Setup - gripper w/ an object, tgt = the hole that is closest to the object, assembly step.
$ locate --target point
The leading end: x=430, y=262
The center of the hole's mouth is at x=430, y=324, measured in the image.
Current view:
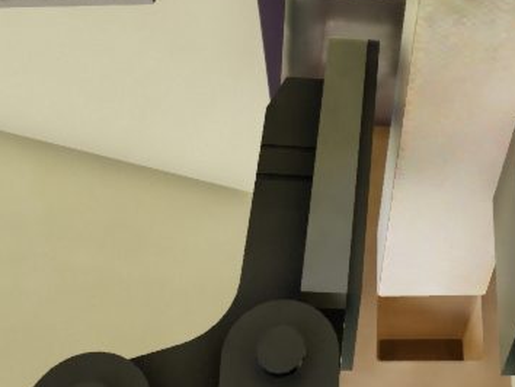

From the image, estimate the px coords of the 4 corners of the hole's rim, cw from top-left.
x=377, y=289, x=480, y=289, x=484, y=360, x=376, y=361

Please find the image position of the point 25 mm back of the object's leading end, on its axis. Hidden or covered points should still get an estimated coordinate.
x=446, y=192

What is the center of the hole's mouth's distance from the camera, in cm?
20.5 cm

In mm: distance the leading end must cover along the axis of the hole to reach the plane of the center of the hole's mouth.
16.5 mm

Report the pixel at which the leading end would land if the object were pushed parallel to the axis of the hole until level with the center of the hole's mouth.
x=420, y=300

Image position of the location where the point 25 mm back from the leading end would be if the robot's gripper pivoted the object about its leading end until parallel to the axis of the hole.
x=449, y=193

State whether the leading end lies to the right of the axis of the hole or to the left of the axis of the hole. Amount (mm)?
Left, 2.7 mm

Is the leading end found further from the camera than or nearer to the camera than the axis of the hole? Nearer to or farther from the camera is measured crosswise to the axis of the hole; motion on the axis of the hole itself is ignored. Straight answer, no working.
Further

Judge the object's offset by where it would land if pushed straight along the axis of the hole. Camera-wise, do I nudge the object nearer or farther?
nearer

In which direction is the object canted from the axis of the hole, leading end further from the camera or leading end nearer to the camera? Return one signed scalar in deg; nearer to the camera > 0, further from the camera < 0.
0.3

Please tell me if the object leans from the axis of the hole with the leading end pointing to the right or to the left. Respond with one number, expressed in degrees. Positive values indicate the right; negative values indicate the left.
0.8

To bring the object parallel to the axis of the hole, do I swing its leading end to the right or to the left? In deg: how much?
Left, 0.8°

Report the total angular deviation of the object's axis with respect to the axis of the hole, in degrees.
0.9°
